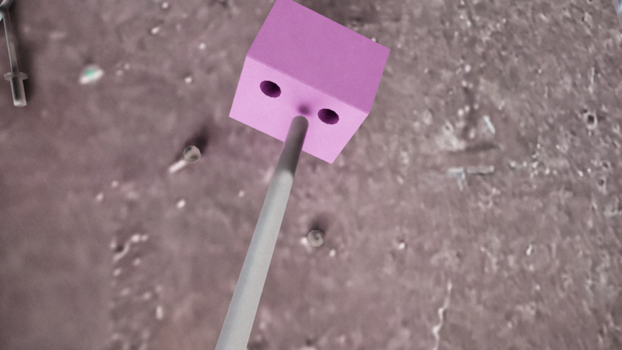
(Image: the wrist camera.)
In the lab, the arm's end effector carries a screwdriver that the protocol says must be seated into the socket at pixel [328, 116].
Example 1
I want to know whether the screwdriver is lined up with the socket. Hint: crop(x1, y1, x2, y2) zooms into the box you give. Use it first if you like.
crop(240, 80, 380, 220)
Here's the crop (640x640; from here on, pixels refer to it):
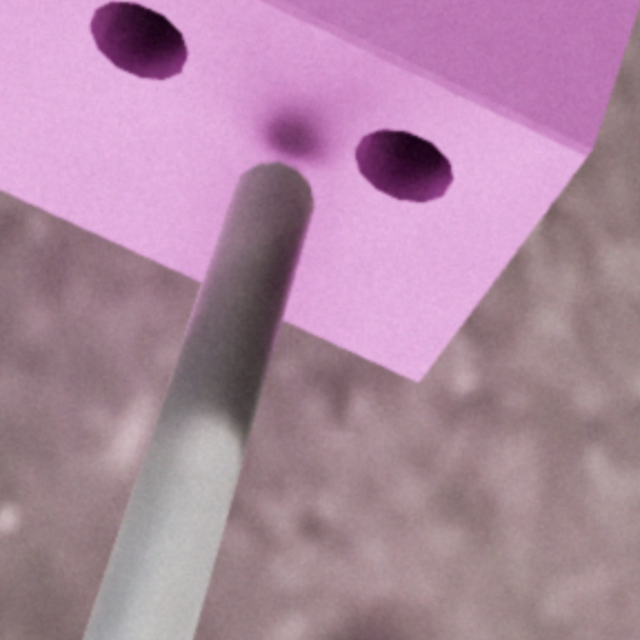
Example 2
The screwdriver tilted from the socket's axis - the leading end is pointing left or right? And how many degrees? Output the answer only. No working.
4° left
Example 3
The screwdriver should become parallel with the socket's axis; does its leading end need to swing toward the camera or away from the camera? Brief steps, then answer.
If it were straight, the screwdriver would be seen about 53° from end-on
It's seen about 42° from end-on
Its rear end leans 53 - 42 = 11° toward the camera, so its leading end points away from the camera
Answer: toward
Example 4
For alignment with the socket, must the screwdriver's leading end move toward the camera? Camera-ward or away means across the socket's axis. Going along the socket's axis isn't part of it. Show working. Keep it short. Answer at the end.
Leading end at (278, 182), socket at (403, 166)
Gap along the axis ≈ 3.3 mm
Pushed straight in, it lands at (294, 144)
Its miss has a component of 20.7 px away from the camera
Scale that way ≈ 9.63 px/mm
Offset = 20.7 / 9.63 = 2.1 mm
Answer: yes
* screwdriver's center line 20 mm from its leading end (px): (210, 406)
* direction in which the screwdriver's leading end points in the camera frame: [0.18, -0.72, 0.67]
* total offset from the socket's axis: 7.3 mm
